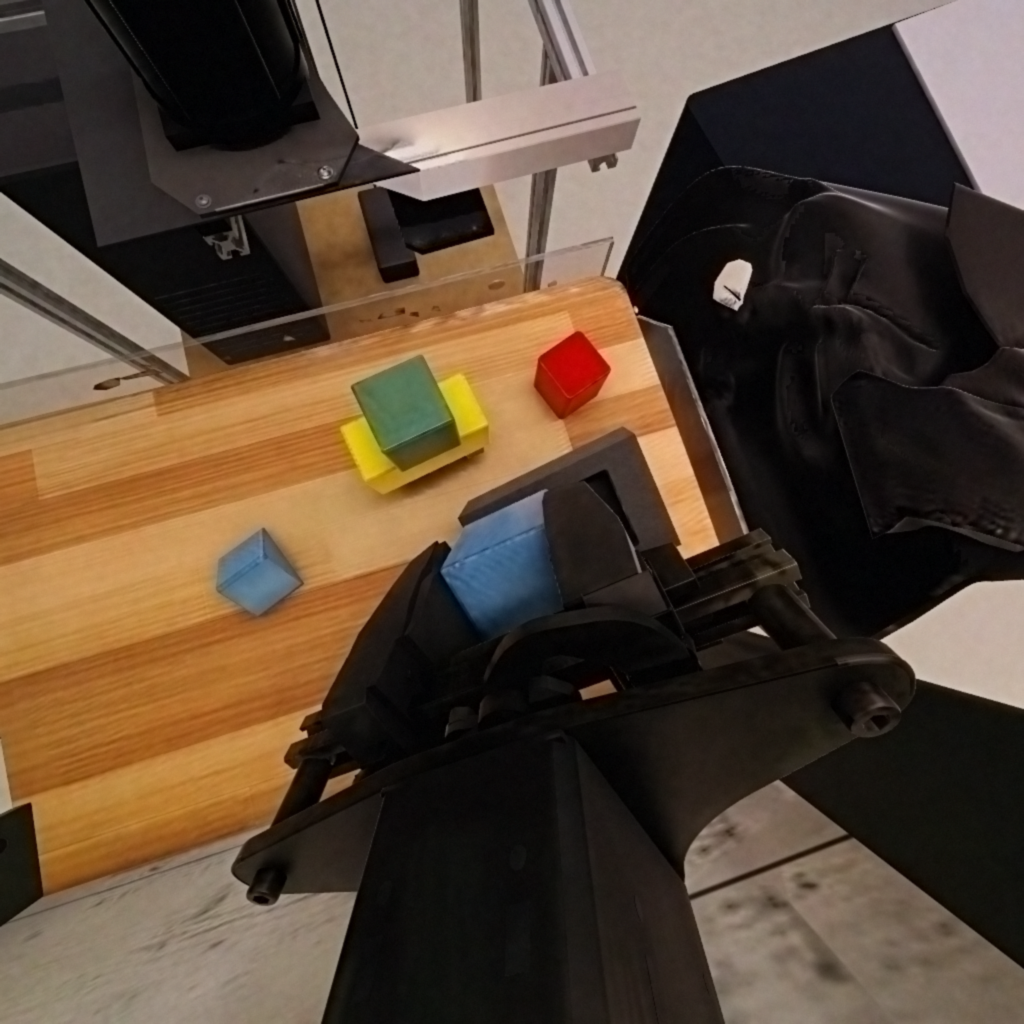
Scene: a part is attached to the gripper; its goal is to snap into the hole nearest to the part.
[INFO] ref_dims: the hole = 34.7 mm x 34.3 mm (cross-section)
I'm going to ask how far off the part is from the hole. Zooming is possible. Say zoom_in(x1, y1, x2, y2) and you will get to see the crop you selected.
zoom_in(350, 260, 750, 660)
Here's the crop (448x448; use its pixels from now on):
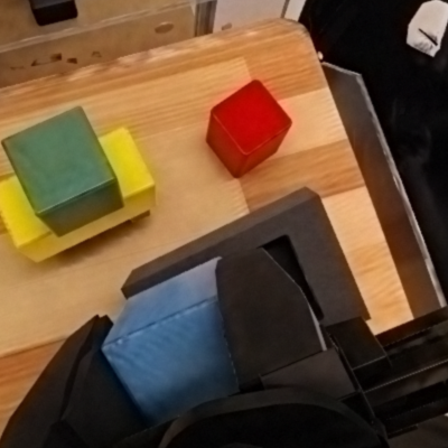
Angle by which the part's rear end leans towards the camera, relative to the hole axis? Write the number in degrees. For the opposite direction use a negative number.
-1
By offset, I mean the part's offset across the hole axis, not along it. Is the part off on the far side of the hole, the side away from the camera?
No
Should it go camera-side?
No.
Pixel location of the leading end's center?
(196, 320)
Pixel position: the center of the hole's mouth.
(261, 297)
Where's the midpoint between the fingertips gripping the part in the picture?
(182, 323)
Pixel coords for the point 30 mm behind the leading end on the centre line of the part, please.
(187, 377)
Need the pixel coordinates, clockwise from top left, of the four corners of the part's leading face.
(126, 297), (221, 254), (265, 343), (173, 380)
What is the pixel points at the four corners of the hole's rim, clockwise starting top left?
(195, 275), (287, 233), (325, 318), (237, 355)
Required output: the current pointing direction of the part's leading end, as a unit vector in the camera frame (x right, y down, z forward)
[0.09, -0.33, 0.94]
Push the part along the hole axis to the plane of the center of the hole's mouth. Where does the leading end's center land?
(200, 280)
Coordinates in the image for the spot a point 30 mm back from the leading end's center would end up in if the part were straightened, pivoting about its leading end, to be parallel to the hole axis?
(189, 375)
